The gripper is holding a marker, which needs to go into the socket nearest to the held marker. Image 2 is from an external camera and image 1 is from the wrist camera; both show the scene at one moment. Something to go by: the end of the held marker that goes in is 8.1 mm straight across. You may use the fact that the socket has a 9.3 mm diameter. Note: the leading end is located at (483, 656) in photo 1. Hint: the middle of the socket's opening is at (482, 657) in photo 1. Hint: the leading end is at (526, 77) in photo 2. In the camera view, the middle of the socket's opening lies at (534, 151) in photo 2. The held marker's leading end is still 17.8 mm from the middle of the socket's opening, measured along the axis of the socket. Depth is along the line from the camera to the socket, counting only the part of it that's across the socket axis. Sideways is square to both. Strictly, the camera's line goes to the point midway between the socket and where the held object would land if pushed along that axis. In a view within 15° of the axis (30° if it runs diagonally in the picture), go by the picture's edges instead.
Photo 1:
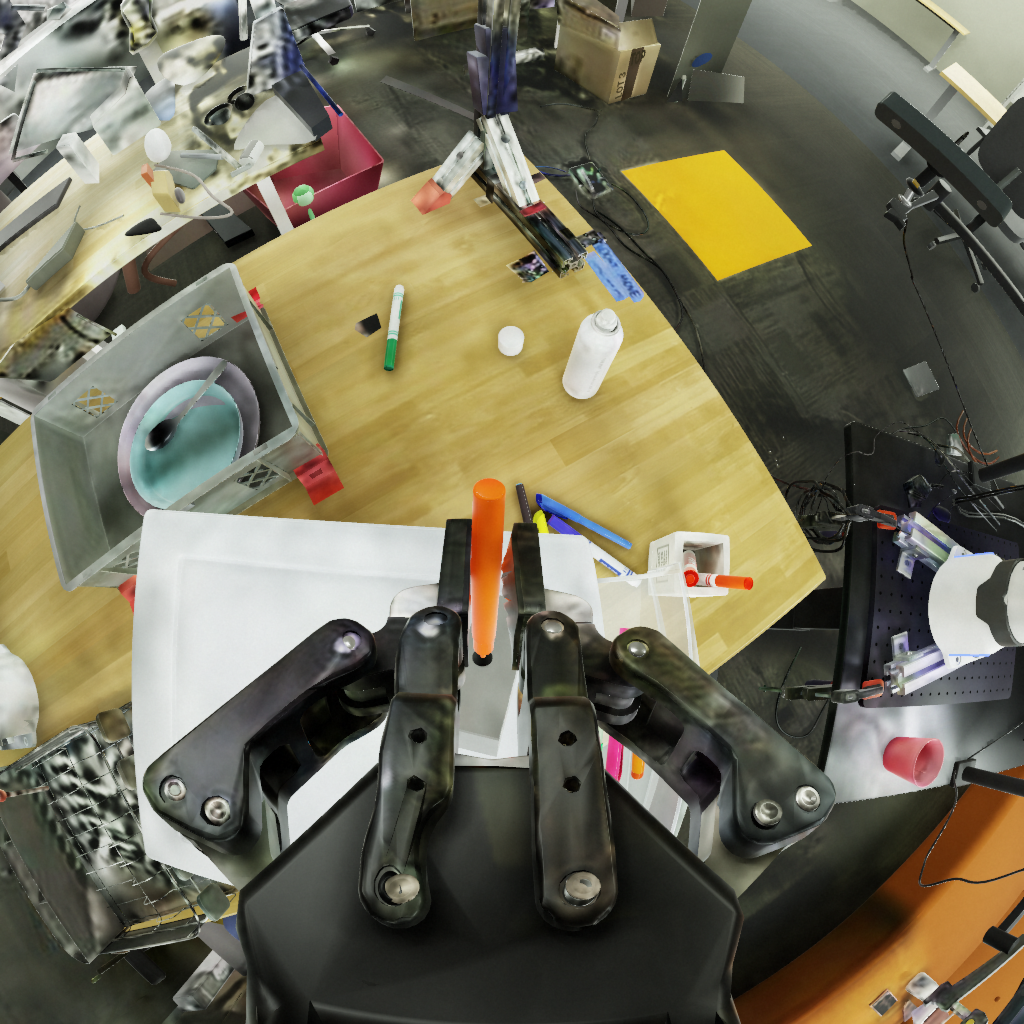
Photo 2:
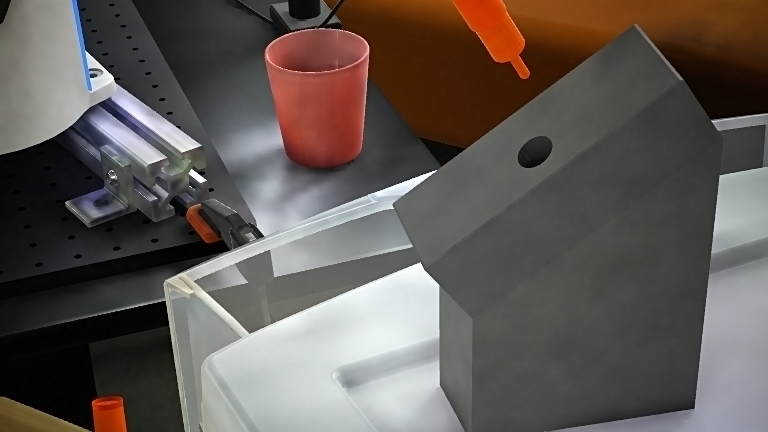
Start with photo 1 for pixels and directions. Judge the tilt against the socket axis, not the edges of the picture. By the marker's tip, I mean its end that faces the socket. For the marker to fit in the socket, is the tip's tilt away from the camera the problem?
Yes
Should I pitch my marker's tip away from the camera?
No.
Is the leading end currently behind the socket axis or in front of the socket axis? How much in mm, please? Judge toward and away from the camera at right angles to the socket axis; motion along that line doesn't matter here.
in front, 9.4 mm
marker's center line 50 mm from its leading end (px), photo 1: (485, 591)
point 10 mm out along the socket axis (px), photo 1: (482, 646)
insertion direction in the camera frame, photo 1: [-0.07, 0.71, 0.70]
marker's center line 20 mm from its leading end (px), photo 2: (488, 17)
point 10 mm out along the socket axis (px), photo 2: (514, 126)
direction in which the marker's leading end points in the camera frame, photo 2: [0.48, 0.60, 0.63]
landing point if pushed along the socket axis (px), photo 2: (562, 123)
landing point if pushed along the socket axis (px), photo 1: (482, 675)
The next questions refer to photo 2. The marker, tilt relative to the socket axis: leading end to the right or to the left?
left
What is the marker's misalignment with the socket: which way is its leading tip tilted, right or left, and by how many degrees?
Left, 4 degrees
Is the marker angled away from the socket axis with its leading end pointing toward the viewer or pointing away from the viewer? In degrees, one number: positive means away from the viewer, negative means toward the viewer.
0
